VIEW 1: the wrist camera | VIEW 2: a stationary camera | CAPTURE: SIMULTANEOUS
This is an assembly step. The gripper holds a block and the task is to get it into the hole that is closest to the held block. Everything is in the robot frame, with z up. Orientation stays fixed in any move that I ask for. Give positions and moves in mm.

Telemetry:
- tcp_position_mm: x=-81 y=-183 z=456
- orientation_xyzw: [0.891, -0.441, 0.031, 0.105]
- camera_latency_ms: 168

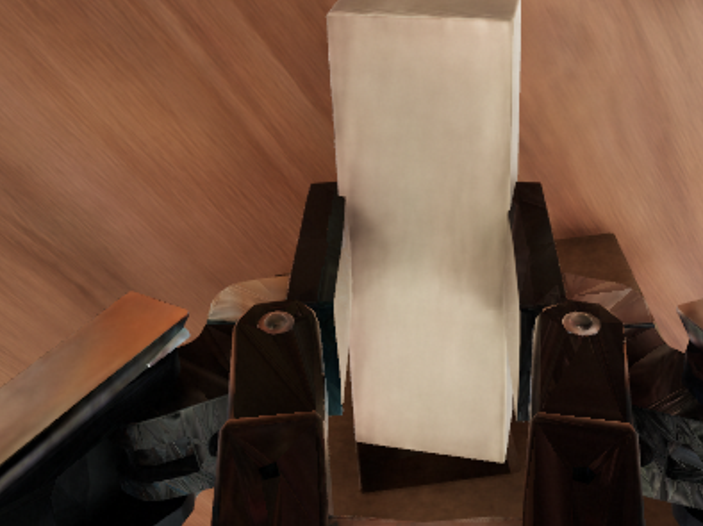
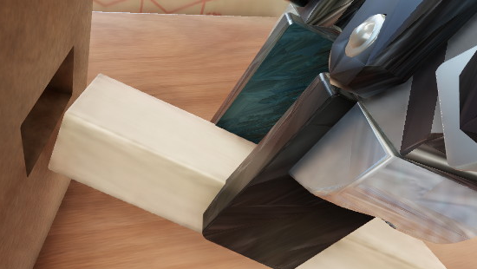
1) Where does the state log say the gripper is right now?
x=-81 y=-183 z=456
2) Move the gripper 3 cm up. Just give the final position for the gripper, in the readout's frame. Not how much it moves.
x=-81 y=-183 z=486
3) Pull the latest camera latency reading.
168 ms
